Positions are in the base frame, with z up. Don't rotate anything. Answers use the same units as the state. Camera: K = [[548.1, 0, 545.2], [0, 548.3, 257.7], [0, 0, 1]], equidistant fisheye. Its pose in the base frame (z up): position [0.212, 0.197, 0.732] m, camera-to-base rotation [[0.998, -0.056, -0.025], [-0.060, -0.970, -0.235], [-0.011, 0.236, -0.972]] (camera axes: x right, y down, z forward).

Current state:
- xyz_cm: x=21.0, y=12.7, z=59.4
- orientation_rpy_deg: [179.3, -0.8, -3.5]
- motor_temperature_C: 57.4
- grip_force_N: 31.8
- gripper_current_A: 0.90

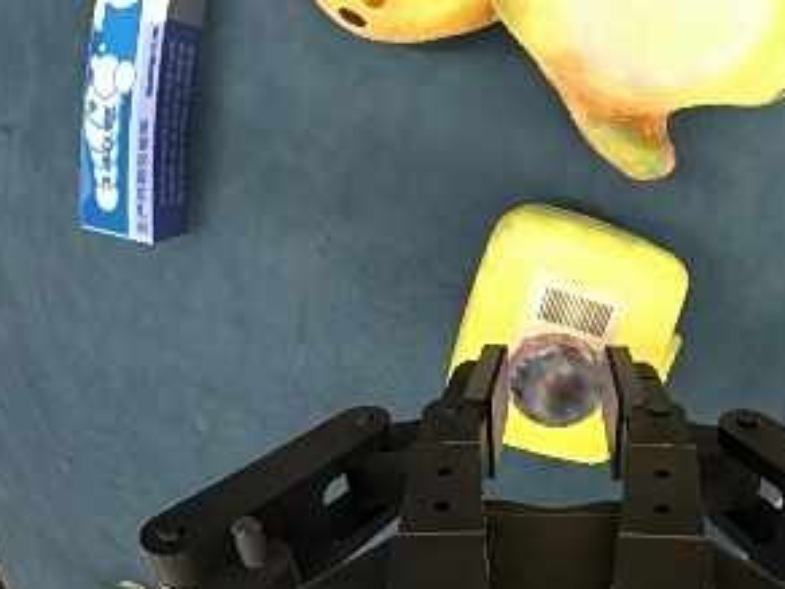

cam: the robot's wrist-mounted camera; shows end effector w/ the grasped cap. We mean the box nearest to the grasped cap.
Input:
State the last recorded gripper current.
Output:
0.90 A
